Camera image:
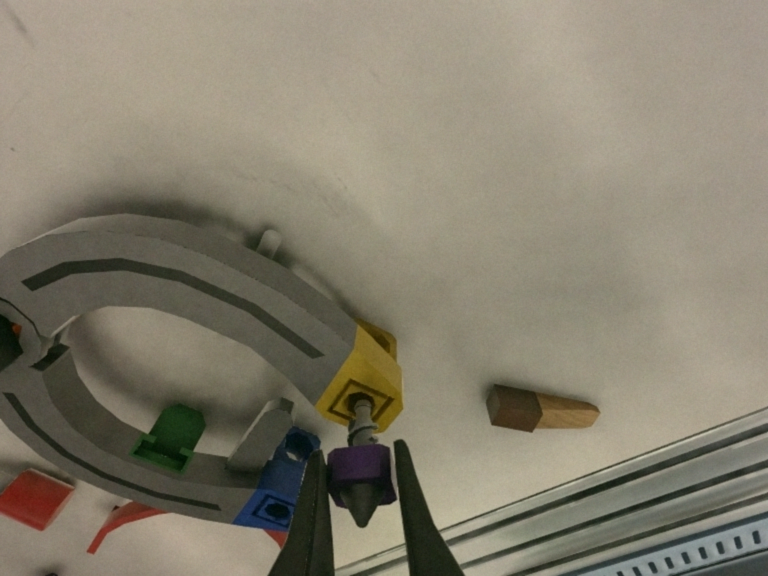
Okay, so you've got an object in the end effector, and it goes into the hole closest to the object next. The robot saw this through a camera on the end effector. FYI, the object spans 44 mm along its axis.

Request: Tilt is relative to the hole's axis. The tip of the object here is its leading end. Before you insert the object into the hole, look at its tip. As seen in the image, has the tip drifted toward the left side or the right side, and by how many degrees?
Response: The left side, 4 degrees

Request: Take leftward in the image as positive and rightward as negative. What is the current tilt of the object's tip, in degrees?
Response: 4°

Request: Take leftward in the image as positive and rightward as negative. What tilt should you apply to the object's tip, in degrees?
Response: -4°

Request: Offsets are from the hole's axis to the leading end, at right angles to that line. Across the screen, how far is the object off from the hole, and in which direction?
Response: 1.4 mm to the right

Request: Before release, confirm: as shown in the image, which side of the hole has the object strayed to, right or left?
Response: Right

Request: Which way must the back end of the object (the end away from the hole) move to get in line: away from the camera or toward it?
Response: Toward it

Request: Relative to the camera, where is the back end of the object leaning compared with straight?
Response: Away from the camera

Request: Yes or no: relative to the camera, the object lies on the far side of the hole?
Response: No

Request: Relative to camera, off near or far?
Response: Near

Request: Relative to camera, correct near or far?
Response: Far
